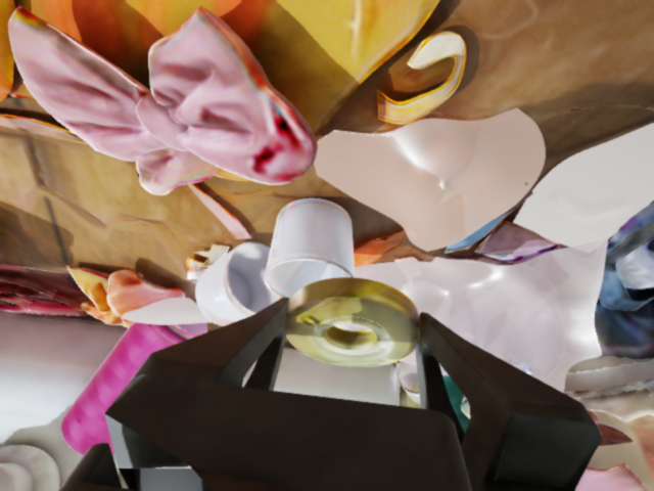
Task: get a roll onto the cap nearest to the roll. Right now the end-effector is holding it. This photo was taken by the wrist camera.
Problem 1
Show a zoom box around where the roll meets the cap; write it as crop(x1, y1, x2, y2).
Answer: crop(140, 110, 470, 440)
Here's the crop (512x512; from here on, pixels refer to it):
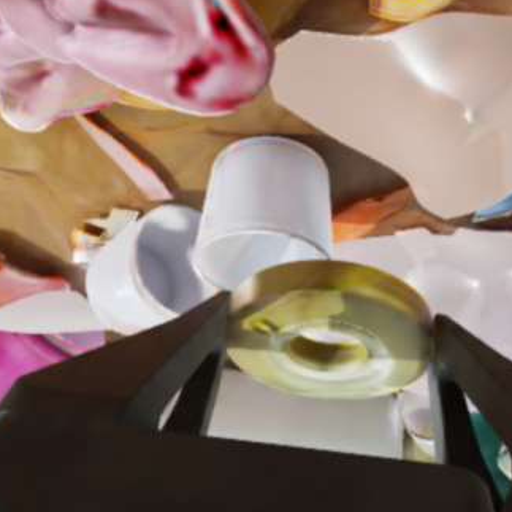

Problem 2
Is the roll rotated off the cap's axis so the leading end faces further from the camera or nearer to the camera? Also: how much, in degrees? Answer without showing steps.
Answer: 8 deg further

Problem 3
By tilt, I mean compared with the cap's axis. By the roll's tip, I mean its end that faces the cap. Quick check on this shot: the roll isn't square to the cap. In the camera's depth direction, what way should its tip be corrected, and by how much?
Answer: Toward the camera, 8°

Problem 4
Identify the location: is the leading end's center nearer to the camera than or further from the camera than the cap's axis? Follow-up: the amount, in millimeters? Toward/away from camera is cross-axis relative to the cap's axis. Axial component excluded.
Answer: 2.8 mm nearer

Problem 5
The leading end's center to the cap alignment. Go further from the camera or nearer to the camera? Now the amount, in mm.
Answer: 2.8 mm further

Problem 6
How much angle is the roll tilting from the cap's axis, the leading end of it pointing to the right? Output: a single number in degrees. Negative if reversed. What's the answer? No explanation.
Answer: +4

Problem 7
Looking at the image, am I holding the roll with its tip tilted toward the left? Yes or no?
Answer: No

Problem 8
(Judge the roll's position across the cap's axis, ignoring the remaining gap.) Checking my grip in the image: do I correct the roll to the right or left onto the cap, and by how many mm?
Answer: Left, 20.0 mm
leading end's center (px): [329, 322]
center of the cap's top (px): [263, 269]
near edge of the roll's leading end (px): [337, 259]
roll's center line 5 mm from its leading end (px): [328, 337]
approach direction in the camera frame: [0.04, -0.82, 0.57]
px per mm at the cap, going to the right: 3.2
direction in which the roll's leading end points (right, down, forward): [0.11, -0.73, 0.68]
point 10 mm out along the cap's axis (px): [261, 299]
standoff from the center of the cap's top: 17.7 mm
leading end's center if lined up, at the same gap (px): [259, 323]
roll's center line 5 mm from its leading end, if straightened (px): [329, 338]
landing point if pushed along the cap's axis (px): [329, 267]
